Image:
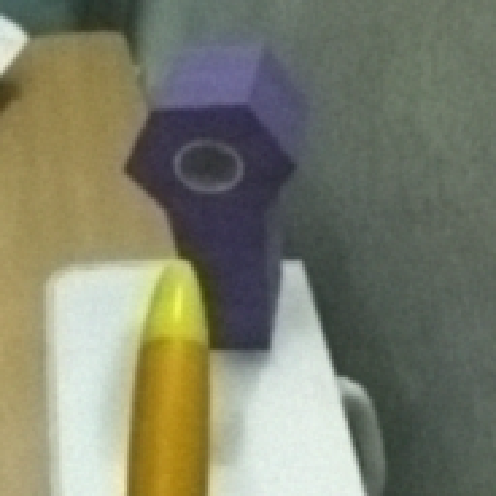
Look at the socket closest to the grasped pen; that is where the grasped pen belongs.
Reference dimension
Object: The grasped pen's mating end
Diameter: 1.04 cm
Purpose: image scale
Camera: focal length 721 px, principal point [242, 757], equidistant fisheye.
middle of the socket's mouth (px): [208, 167]
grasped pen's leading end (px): [178, 265]
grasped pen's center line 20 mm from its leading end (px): [173, 373]
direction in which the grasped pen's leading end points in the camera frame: [0.02, -0.99, -0.14]
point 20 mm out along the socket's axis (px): [190, 225]
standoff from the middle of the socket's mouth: 31.6 mm
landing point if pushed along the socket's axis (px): [208, 165]
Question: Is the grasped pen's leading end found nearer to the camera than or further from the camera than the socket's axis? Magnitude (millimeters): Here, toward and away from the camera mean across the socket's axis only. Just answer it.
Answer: 0.4 mm nearer
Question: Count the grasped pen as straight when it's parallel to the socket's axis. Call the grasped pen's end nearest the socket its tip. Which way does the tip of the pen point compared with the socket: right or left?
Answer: Left
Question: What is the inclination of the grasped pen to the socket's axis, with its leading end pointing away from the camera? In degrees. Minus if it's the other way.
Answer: -17
